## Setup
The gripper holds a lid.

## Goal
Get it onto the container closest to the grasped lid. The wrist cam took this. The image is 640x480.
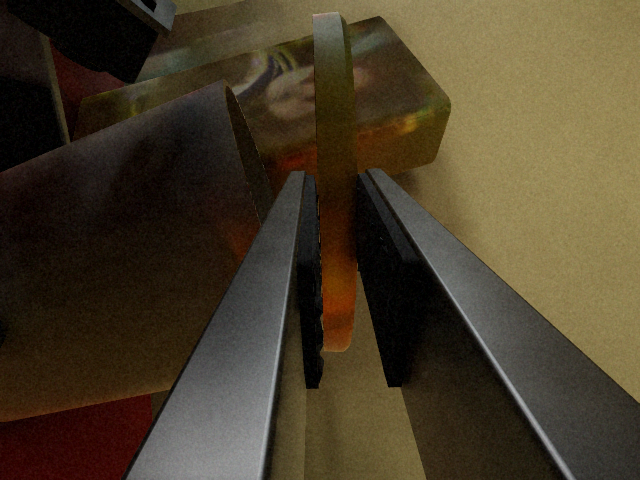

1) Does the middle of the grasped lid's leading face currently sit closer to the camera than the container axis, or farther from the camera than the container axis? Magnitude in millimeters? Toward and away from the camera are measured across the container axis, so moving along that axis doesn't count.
Hard to tell from this view: probably between 26 mm closer and 3 mm closer. A closer look or another angle would help.
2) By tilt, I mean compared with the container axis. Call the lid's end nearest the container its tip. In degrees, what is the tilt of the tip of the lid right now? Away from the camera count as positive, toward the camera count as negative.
+3.4°
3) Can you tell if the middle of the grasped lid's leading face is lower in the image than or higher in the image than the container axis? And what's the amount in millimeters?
Higher, 7 mm
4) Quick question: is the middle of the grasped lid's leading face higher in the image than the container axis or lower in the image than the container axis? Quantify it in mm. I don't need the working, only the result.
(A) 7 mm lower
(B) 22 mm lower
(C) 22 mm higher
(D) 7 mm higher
D
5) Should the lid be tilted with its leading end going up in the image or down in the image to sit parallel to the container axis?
Down
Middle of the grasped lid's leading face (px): (318,207)
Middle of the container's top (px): (280,233)
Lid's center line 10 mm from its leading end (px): (340,206)
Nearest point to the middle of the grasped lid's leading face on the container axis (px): (322,221)
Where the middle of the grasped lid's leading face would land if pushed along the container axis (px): (274,220)
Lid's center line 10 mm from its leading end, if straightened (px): (339,200)
